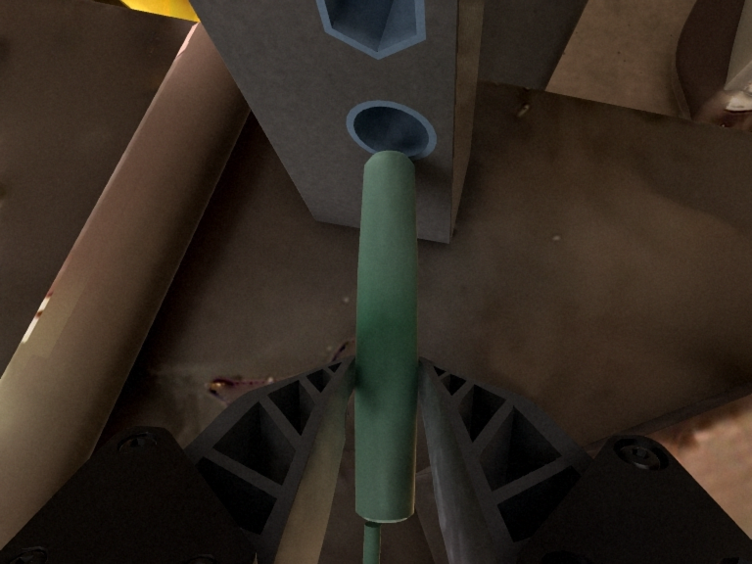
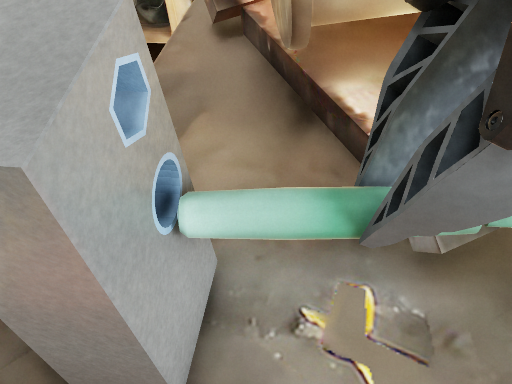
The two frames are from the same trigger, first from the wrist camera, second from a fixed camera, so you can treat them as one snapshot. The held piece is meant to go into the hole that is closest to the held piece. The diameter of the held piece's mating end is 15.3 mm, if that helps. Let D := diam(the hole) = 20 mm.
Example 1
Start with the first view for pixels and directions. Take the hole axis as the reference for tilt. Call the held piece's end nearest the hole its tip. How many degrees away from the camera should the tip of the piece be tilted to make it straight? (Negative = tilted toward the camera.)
5°

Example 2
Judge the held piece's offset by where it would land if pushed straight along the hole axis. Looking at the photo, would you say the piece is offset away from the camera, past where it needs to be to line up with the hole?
Yes

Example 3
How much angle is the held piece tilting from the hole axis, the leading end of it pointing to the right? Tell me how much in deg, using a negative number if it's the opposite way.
-14

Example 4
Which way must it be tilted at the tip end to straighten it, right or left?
right
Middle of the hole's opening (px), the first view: (390, 133)
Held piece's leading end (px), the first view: (389, 155)
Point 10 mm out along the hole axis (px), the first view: (381, 166)
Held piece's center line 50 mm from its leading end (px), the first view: (386, 336)
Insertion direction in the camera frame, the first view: [0.25, -0.92, 0.29]
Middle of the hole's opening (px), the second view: (168, 193)
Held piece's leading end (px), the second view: (176, 214)
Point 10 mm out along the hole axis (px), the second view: (200, 195)
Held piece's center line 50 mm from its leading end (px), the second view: (340, 214)
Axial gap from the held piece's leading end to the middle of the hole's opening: 0.9 mm
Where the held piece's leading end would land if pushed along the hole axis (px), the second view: (174, 214)
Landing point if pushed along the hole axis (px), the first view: (390, 153)

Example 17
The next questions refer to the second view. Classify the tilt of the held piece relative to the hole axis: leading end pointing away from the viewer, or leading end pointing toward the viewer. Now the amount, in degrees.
Toward, 14°

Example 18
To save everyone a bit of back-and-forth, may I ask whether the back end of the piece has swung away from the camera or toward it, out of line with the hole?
Away
